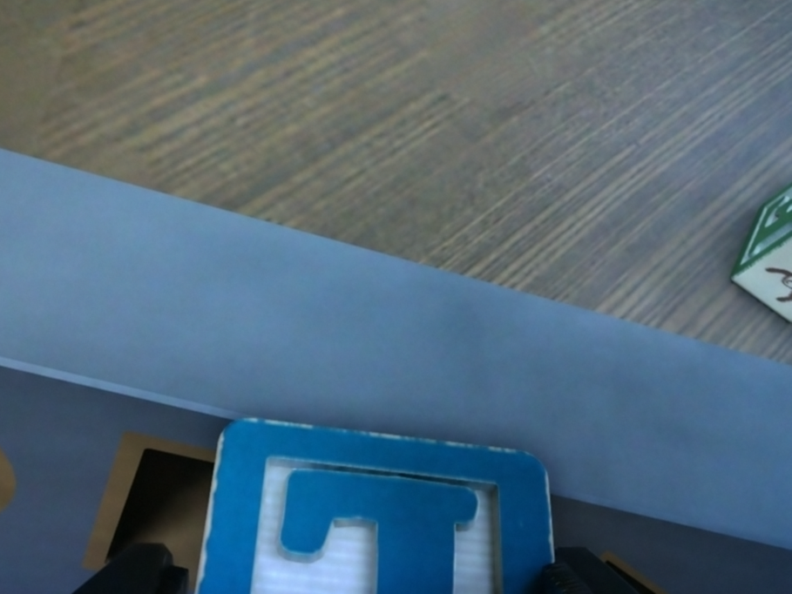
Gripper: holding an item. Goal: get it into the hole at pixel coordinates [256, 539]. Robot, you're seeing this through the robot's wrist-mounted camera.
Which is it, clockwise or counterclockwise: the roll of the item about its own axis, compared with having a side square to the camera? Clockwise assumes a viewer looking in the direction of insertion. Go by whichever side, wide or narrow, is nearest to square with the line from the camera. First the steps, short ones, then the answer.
Across its leading end, its midline runs from (219, 485) to (503, 518)
Square to the camera, that would run from (220, 493) to (506, 510)
So it's rolled about 7° clockwise
Final answer: Clockwise

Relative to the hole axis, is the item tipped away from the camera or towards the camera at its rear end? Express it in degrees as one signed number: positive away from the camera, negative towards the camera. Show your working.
If it were straight, the item would be seen about 63° from end-on
It's seen about 64° from end-on
Its rear end leans 64 - 63 = 1° away from the camera, so its leading end points towards the camera
Final answer: 1

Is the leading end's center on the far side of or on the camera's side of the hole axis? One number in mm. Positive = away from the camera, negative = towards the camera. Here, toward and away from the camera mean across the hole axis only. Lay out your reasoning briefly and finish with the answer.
Leading end at (362, 502), hole at (256, 539)
Gap along the axis ≈ 2.2 mm
Pushed straight in, it lands at (364, 482)
Its miss has a component of 67.6 px towards the camera
Scale that way ≈ 4.15 px/mm
Offset = 67.6 / 4.15 = 16.3 mm
Final answer: -16.3

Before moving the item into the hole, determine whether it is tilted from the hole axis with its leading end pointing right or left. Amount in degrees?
Left, 1°

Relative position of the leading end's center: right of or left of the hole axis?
Right

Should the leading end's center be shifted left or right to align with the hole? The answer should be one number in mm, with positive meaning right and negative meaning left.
-11.2

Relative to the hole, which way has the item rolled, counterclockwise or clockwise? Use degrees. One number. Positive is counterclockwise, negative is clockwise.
10

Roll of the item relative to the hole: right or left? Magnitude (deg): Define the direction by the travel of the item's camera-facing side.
Left, 10°

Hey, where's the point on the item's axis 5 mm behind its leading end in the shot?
(360, 548)

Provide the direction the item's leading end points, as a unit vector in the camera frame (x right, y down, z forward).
[0.06, -0.77, 0.63]

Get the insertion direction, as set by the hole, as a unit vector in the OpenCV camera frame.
[0.07, -0.75, 0.66]

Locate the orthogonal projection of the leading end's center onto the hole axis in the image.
(254, 558)
